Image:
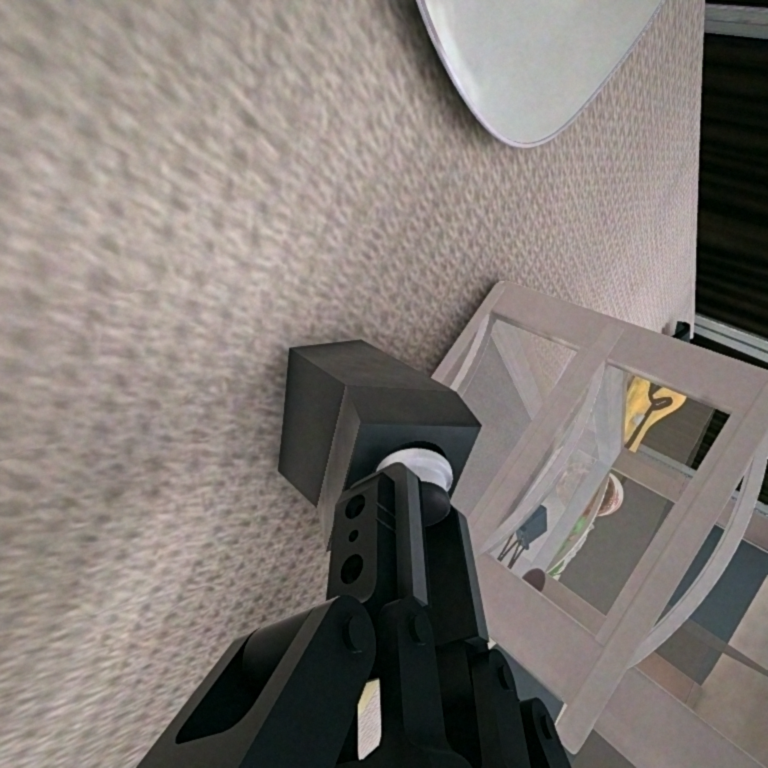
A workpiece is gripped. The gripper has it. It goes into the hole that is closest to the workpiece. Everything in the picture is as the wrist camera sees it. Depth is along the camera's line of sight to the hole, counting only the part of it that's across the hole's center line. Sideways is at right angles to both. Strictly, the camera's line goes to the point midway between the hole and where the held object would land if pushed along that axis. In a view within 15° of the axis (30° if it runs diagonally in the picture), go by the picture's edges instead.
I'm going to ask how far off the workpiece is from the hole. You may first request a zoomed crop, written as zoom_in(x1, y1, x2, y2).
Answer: zoom_in(300, 410, 470, 580)
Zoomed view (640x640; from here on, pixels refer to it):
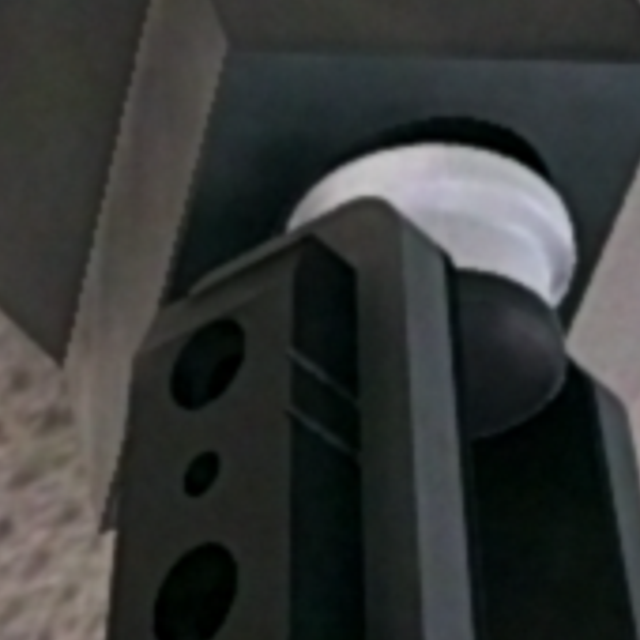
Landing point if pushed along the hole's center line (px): (409, 199)
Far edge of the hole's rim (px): (455, 325)
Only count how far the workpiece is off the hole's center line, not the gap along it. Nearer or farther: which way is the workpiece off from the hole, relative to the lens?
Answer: Nearer
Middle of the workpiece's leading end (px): (426, 234)
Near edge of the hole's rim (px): (364, 138)
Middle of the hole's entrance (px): (412, 236)
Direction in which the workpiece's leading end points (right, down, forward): [-0.02, -0.64, 0.77]
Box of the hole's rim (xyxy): [265, 117, 553, 346]
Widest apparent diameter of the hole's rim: 304 px
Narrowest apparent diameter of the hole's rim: 207 px
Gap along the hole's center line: 4.3 mm
